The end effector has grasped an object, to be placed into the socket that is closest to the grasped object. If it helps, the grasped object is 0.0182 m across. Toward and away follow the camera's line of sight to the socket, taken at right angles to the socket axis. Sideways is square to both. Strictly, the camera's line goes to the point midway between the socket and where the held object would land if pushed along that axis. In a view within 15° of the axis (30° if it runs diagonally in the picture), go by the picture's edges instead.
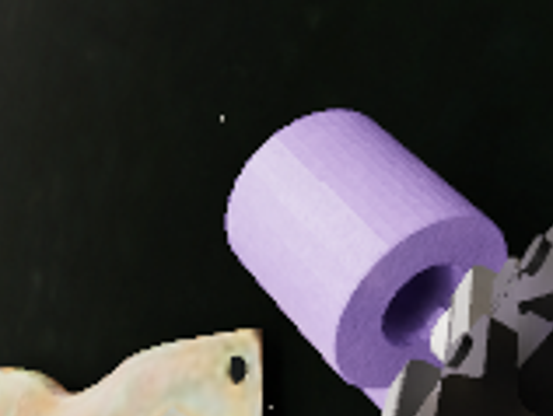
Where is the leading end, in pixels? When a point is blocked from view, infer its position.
(461, 320)
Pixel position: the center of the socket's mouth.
(424, 306)
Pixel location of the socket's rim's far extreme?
(444, 325)
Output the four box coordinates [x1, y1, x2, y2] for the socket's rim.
[381, 263, 465, 347]
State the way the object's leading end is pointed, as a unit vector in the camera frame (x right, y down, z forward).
[-0.62, -0.56, 0.55]
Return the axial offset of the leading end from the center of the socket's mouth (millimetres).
12 mm
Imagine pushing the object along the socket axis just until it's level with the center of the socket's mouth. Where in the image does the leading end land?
(422, 283)
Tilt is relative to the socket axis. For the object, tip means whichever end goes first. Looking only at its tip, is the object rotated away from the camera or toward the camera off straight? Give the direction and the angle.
Toward the camera, 6°
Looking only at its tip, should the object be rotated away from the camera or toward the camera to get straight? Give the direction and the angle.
Away from the camera, 6°
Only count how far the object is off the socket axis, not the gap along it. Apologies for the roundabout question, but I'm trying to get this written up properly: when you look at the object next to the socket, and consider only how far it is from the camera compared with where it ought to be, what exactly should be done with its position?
Move it farther from the camera
